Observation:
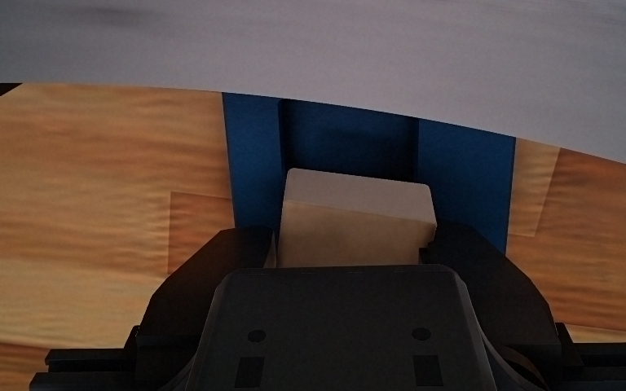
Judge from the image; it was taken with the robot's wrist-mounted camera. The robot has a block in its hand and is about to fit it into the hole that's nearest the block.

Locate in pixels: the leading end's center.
[349, 232]

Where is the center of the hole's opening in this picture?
[349, 162]

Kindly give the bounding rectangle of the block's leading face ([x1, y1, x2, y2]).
[275, 165, 430, 292]

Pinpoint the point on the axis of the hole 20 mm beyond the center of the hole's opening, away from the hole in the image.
[350, 199]

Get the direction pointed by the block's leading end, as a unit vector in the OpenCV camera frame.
[0.04, -0.52, 0.85]

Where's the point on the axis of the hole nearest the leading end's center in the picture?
[350, 188]

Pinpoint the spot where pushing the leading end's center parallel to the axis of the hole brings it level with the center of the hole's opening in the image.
[348, 203]

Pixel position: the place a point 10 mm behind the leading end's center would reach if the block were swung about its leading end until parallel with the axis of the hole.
[349, 255]

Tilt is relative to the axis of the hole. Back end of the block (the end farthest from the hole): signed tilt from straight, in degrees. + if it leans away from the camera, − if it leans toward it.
7°

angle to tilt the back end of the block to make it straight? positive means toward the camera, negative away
+7°

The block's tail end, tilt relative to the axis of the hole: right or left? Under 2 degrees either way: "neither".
neither

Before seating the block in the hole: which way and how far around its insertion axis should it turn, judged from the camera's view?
counterclockwise 9°

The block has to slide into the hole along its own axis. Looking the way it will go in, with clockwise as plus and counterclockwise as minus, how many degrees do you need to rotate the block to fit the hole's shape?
-9°

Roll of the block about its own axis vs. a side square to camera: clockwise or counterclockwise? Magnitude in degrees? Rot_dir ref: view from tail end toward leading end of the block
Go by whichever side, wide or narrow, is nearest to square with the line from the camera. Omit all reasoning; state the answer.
9 degrees clockwise

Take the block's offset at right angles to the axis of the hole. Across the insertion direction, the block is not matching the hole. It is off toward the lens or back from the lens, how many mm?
Back from the lens, 10.4 mm.
